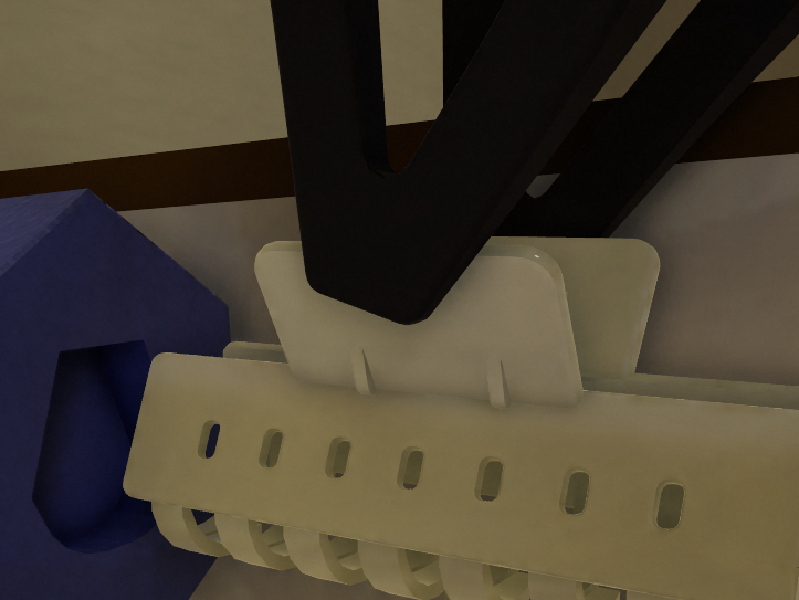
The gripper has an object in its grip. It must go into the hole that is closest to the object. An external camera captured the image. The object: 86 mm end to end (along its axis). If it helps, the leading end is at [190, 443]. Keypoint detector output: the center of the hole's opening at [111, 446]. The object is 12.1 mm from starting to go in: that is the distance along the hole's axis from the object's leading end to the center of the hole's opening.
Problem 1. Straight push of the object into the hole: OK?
No. Swing the object's tail end 4 deg up in the image, pivoting on its leading end. Move the object 1.2 mm down in the image and 4.2 mm toward the camera. Then guide it straight in.
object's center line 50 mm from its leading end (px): [505, 489]
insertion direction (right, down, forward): [-0.82, -0.03, 0.58]
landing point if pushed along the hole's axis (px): [129, 440]
